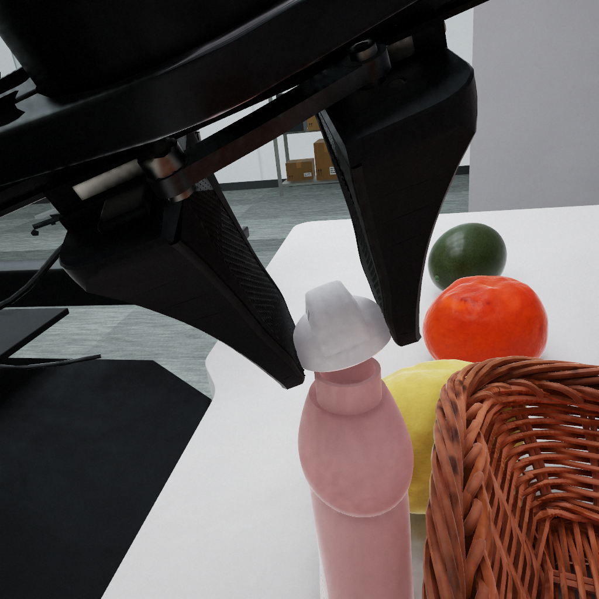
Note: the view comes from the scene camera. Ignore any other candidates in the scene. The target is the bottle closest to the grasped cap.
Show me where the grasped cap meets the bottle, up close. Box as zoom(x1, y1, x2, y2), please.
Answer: zoom(240, 270, 410, 440)
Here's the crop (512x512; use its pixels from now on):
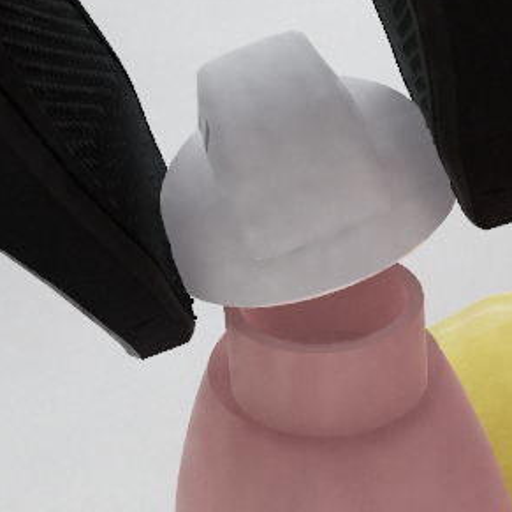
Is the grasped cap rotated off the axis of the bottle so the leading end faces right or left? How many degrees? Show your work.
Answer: Leading end at [317, 233]
10 mm back along its center line: [283, 141]
If it were straight, that would be at [310, 139]
The difference has a component of 26.5 px left
At about 10.67 px/mm, that's 26.5 / 10.67 = 2.5 mm
Its top leans asin(2.5 / 10) = 14° that way, so its leading end points right
So: 14 degrees right
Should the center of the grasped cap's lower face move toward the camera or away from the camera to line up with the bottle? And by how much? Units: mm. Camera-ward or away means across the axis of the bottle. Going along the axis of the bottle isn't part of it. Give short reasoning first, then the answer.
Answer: Leading end at [317, 233], bottle at [322, 297]
Gap along the axis ≈ 4.7 mm
Pushed straight on, it lands at [320, 275]
Its miss has a component of 22.0 px away from the camera
Scale that way ≈ 5.38 px/mm
Offset = 22.0 / 5.38 = 4.1 mm
So: 4.1 mm toward
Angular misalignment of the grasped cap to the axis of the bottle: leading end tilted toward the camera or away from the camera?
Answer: toward
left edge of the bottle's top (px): [221, 303]
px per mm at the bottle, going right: 10.6
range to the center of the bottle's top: 14.7 cm
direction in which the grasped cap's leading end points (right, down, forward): [0.34, 0.89, 0.29]
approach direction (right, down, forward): [0.10, 0.92, 0.39]
